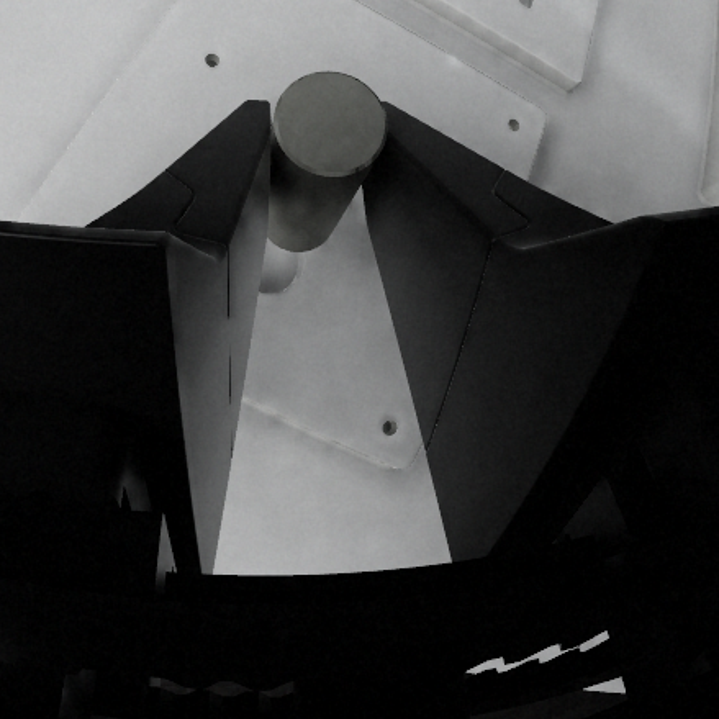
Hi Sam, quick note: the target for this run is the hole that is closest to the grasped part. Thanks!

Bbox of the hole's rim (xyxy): [233, 222, 304, 293]
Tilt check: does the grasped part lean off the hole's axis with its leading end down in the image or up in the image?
Down
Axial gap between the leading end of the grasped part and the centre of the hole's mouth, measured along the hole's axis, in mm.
Can't tell exactly when looking along the axis: roughly 14 to 30 mm. A look from the side would settle it.
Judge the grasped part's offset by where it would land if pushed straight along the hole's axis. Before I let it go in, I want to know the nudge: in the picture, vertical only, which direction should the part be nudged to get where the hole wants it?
Down
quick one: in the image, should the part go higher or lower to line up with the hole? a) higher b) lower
b
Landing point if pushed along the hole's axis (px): [277, 233]
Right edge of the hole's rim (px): [304, 258]
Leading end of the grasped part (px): [297, 215]
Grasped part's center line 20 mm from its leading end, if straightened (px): [322, 192]
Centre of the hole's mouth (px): [269, 257]
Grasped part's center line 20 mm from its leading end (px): [308, 186]
